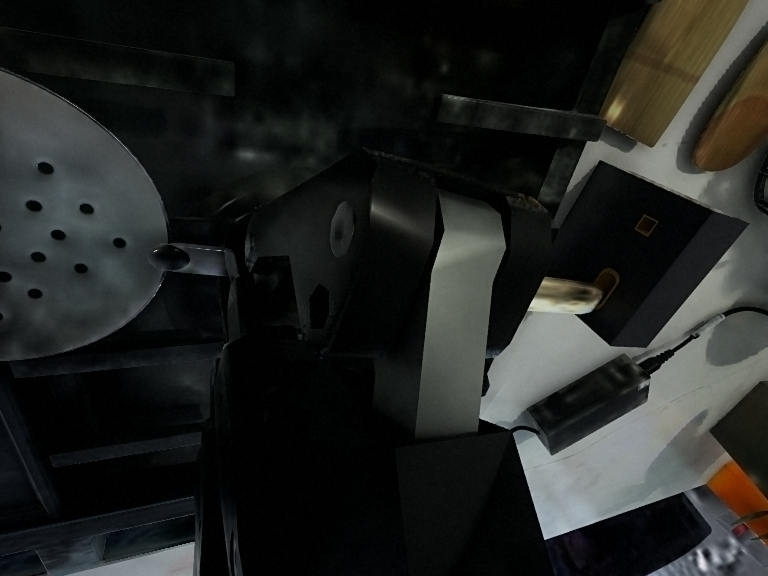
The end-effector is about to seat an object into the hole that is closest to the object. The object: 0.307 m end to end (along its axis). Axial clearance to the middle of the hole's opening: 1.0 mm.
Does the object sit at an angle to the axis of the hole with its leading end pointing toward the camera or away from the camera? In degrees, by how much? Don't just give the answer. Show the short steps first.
If it were straight, the object would be seen about 36° from end-on
It's seen about 32° from end-on
Its back end leans 36 - 32 = 4° toward the camera, so its leading end points away from the camera
So: Away, 4 degrees

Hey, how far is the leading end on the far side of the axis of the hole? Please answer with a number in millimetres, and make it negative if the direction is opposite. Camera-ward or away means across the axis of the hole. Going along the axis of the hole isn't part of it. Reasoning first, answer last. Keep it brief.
Leading end at x=594, y=299, hole at x=601, y=289
Gap along the axis ≈ 1.0 mm
Pushed straight in, it lands at x=595, y=299
Its miss has a component of 4.0 px away from the camera
Scale that way ≈ 1.58 px/mm
Offset = 4.0 / 1.58 = 2.5 mm
So: 2.5
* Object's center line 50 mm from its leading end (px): x=537, y=293
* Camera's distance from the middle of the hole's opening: 26.9 cm
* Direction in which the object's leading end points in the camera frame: [0.86, 0.08, 0.51]
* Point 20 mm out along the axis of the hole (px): x=578, y=285
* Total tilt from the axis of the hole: 3 degrees
